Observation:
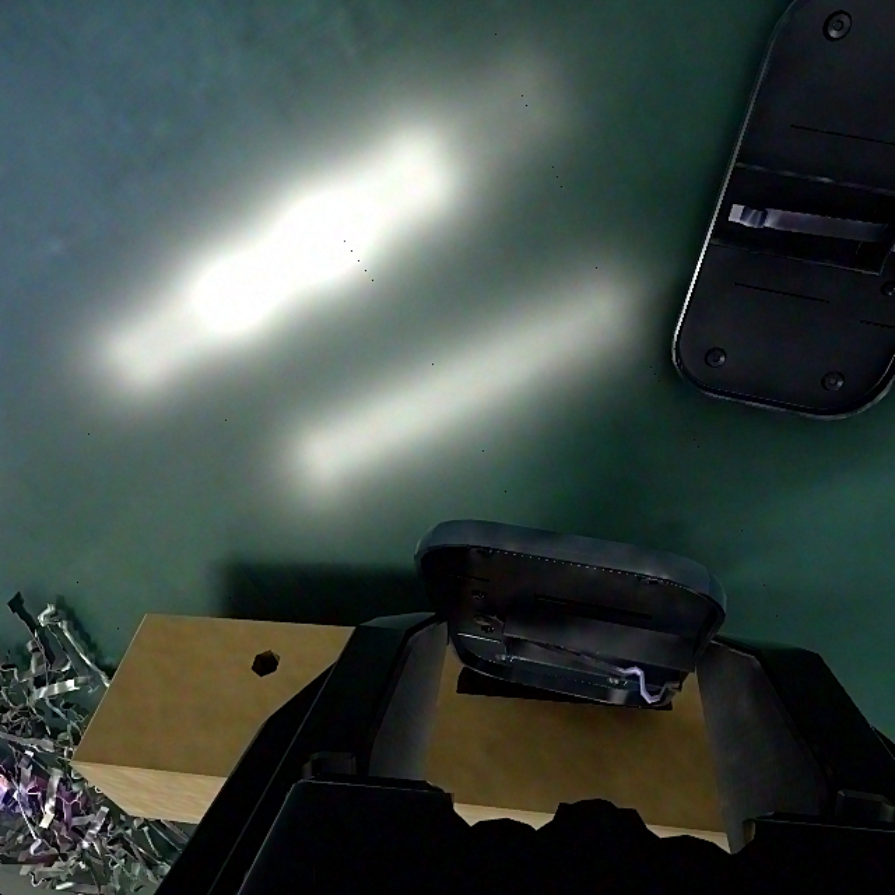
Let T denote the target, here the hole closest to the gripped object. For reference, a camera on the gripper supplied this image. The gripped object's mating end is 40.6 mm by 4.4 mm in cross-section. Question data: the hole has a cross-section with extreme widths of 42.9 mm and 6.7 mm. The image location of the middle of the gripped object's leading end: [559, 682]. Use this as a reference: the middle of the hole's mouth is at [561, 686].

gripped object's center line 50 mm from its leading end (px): [562, 599]
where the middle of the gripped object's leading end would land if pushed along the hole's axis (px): [559, 684]
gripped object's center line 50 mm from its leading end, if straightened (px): [559, 524]
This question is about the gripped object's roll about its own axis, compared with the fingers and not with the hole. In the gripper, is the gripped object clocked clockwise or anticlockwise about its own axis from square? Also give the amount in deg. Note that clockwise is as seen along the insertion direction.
clockwise, 8°
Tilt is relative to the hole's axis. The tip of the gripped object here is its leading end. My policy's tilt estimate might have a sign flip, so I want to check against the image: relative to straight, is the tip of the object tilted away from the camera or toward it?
The tip is tilted away from the camera.
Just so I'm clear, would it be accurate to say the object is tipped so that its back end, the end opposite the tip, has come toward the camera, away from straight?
Yes
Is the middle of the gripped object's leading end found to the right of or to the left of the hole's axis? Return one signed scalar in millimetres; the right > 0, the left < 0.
-0.5
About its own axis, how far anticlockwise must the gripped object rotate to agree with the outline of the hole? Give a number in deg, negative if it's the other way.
7
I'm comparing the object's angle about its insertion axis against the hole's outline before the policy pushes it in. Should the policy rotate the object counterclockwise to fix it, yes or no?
Yes.
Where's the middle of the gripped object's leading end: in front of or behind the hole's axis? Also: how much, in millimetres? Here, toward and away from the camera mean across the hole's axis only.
behind, 0.3 mm
